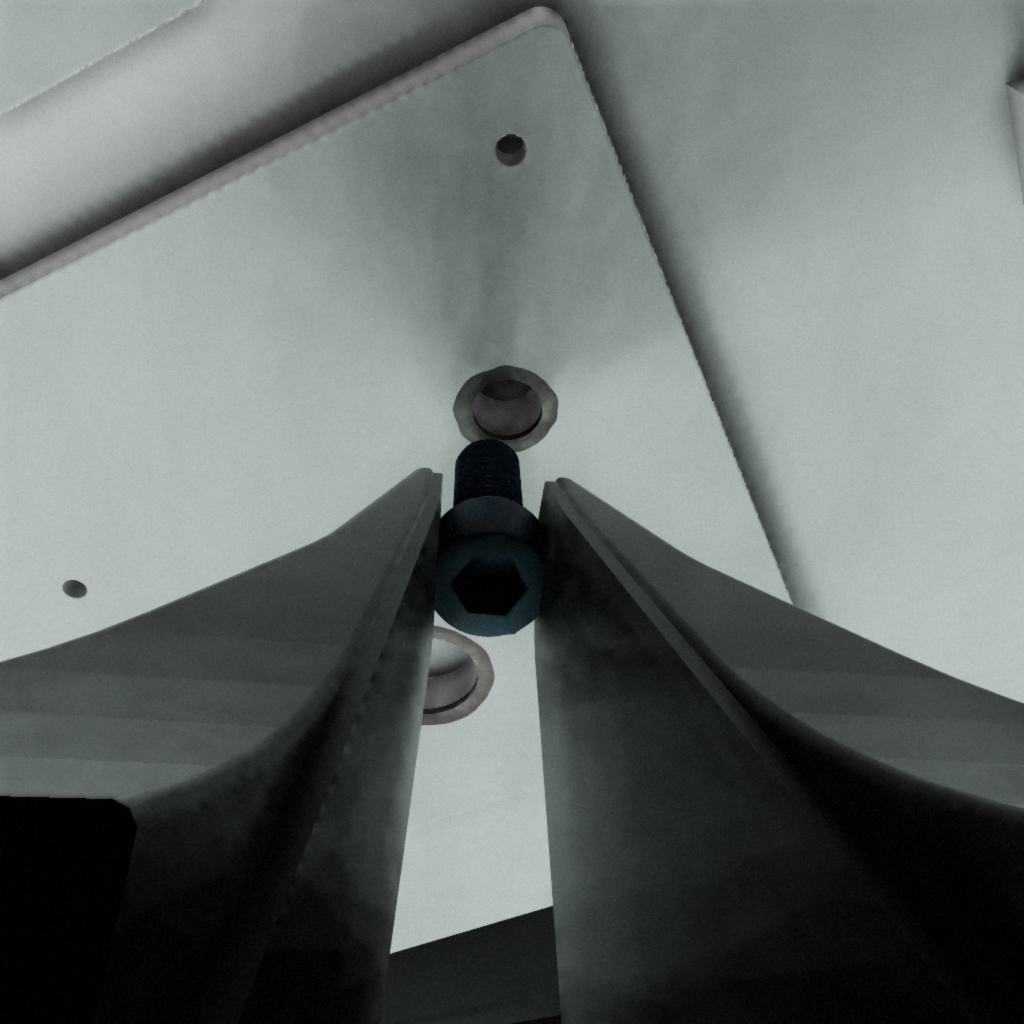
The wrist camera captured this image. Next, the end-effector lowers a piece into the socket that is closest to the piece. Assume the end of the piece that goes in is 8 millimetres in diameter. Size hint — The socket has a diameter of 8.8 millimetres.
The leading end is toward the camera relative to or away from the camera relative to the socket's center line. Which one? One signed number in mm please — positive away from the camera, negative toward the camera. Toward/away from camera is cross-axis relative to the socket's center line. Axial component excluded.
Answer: 4
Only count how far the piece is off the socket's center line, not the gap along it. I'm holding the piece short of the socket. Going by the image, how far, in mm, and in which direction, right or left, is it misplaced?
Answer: 3 mm, left
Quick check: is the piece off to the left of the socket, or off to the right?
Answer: It's off to the left.
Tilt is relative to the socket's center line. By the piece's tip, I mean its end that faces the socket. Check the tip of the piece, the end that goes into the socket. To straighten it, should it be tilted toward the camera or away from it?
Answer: Toward the camera
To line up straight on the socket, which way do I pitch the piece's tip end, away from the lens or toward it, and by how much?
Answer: Toward the lens, 9°
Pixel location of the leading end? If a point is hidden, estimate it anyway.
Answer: (487, 467)
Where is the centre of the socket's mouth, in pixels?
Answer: (507, 410)
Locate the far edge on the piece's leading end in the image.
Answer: (489, 496)
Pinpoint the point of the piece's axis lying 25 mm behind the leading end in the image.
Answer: (488, 570)
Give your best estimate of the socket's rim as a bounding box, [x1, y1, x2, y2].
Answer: [472, 379, 542, 440]
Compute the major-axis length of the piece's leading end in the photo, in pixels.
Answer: 65 px
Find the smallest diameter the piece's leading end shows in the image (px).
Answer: 58 px
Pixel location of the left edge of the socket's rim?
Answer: (472, 412)
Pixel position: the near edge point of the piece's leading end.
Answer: (485, 437)
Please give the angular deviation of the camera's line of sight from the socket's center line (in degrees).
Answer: 31 degrees
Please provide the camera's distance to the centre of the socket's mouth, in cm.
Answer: 12.8 cm
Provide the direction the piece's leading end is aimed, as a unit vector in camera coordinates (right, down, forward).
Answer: [-0.03, -0.46, 0.89]
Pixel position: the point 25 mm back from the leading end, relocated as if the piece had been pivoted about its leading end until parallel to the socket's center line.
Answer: (492, 600)
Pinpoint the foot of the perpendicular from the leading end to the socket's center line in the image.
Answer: (509, 436)
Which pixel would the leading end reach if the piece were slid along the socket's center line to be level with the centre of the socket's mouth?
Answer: (486, 440)
